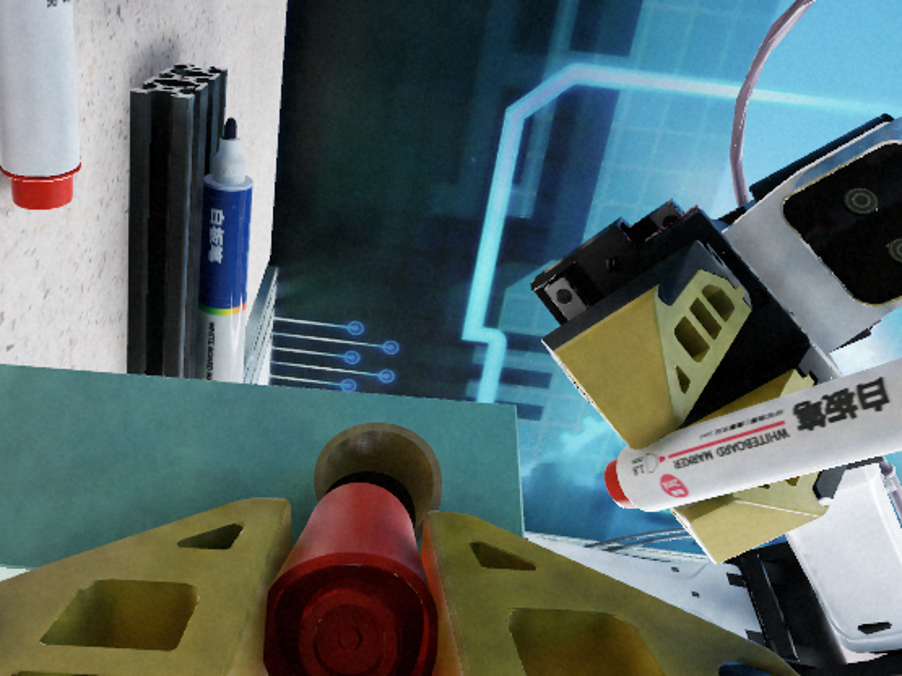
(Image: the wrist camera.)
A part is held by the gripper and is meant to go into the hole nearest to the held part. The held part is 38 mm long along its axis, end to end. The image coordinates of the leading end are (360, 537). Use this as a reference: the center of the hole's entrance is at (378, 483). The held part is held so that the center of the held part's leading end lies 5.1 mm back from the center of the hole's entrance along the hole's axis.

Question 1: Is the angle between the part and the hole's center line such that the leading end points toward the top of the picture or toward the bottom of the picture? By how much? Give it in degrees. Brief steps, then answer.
Leading end at (360, 537)
30 mm back along its center line: (352, 615)
If it were straight, that would be at (377, 478)
The difference has a component of 130.4 px toward the bottom of the picture
At about 9.9 px/mm, that's 130.4 / 9.9 = 13.2 mm
Its rear end leans asin(13.2 / 30) = 26° that way, so its leading end points toward the top of the picture
Answer: 26 degrees up
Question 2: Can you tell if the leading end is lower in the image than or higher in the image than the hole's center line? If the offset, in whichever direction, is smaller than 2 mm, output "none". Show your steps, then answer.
Leading end at (360, 537), hole at (378, 483)
Gap along the axis ≈ 5.1 mm
Pushed straight in, it lands at (358, 545)
Its miss has a component of 61.5 px toward the bottom of the picture
Scale that way ≈ 6.9 px/mm
Offset = 61.5 / 6.9 = 8.9 mm
Answer: Lower
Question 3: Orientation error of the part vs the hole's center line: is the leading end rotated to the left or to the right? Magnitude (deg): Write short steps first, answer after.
Leading end at (360, 537)
30 mm back along its center line: (352, 615)
If it were straight, that would be at (377, 478)
The difference has a component of 25.5 px to the left
At about 9.24 px/mm, that's 25.5 / 9.24 = 2.8 mm
Its rear end leans asin(2.8 / 30) = 5° that way, so its leading end points to the right
Answer: 5 degrees right
